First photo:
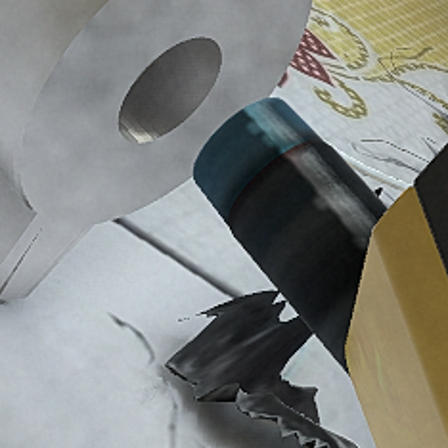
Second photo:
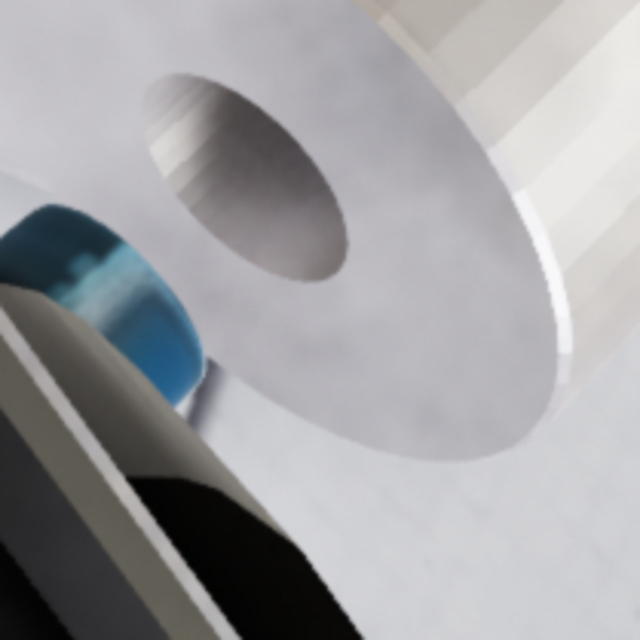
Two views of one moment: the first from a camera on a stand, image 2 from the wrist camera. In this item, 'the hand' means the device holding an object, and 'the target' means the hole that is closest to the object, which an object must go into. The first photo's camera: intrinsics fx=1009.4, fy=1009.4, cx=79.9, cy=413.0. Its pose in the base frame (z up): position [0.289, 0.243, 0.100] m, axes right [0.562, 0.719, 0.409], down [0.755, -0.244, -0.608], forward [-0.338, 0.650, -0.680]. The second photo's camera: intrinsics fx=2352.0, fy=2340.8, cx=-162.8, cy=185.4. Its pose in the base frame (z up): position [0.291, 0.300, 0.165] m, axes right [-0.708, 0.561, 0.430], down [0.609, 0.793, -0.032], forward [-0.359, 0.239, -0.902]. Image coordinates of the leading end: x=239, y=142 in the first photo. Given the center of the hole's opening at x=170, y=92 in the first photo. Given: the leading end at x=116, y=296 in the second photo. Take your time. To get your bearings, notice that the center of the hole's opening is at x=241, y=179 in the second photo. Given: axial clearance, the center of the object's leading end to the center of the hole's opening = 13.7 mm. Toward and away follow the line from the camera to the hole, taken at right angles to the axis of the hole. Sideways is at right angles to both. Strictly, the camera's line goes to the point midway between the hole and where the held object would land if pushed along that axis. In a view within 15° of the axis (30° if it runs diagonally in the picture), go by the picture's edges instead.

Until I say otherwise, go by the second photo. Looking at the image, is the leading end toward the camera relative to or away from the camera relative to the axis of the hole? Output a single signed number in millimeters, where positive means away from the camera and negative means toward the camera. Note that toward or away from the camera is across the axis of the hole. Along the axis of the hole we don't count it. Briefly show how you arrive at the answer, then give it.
The second photo: leading end at x=116, y=296, hole at x=241, y=179
The first photo: leading end at x=239, y=142, hole at x=170, y=92
Let g be the gap along the axis, d the offset away from the second photo's camera, and s the offset downward in the second photo
s ≈ 0.0 mm
In the second photo it looks 10.4 mm out along the axis: 0.88 g + 0.48 d = 10.4
In the first photo it looks 2.1 mm across the axis (right is positive): -0.62 d + 0.78 s = 2.1
Solving: g = 13.7 mm, d = -3.4 mm
Answer: -3.4
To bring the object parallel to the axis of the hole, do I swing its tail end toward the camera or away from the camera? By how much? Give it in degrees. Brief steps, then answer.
Leading end at x=116, y=296
10 mm back along its center line: x=3, y=400
If it were straight, that would be at x=5, y=400
The difference has a component of 2.0 px away from the camera
At about 5.85 px/mm, that's 2.0 / 5.85 = 0.3 mm
Its tail end leans asin(0.3 / 10) = 2° that way, so its leading end points toward the camera
Answer: toward, 2°
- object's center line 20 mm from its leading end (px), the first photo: x=339, y=257
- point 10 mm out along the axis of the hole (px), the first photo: x=215, y=141
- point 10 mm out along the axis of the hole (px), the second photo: x=139, y=275
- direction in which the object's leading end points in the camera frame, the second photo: [0.72, -0.61, 0.33]
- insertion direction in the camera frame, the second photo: [0.71, -0.61, 0.36]
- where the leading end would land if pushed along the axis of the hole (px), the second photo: x=259, y=162
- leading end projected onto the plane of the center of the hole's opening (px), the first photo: x=175, y=73
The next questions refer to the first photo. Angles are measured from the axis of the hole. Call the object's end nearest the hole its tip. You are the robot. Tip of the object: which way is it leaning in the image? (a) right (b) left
a
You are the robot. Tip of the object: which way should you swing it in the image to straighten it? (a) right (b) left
b
